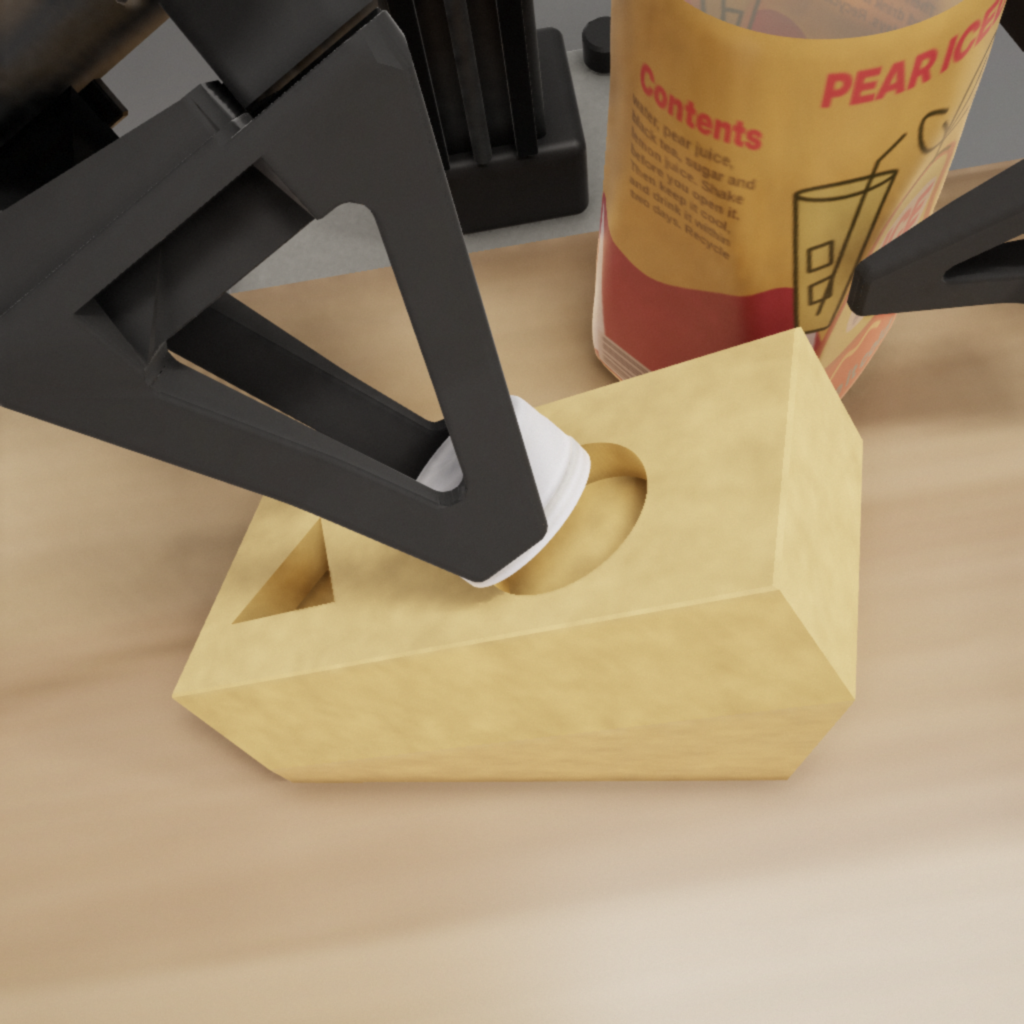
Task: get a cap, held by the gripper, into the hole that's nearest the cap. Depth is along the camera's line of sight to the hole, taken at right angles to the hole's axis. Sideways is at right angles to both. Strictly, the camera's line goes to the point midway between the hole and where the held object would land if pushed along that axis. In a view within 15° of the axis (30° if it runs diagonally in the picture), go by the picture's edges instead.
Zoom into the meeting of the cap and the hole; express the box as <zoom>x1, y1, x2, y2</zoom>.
<zoom>360, 320, 770, 730</zoom>
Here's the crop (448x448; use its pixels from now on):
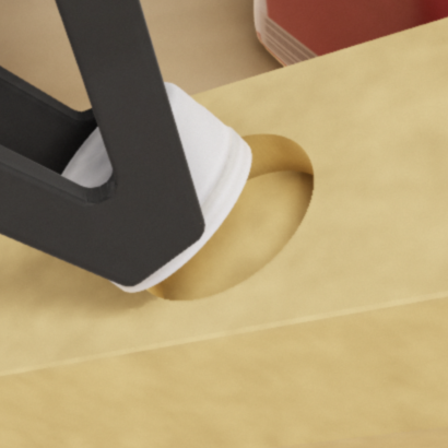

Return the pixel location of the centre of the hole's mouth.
x=219, y=214

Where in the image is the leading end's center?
x=182, y=214

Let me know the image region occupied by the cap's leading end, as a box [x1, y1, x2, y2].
[116, 139, 251, 292]

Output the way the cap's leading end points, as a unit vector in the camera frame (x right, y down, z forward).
[0.71, 0.61, 0.34]

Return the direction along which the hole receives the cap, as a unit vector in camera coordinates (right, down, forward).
[0.53, 0.62, 0.58]

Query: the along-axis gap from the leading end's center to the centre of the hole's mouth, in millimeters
7 mm

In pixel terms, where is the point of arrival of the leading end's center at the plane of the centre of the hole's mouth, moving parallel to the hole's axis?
x=205, y=242

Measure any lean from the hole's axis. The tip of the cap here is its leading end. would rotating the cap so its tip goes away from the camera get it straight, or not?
yes

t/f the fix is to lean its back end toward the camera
true

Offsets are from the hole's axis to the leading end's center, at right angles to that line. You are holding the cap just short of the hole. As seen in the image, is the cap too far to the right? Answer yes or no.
No

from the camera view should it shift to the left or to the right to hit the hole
to the right

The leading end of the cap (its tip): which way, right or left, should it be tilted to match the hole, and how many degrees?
Left, 8°

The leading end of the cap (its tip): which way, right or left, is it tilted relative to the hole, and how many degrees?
Right, 8°

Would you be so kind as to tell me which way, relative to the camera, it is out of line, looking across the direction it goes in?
Toward the camera

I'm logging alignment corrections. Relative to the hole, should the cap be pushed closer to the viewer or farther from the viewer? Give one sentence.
It should be pushed farther from the viewer.
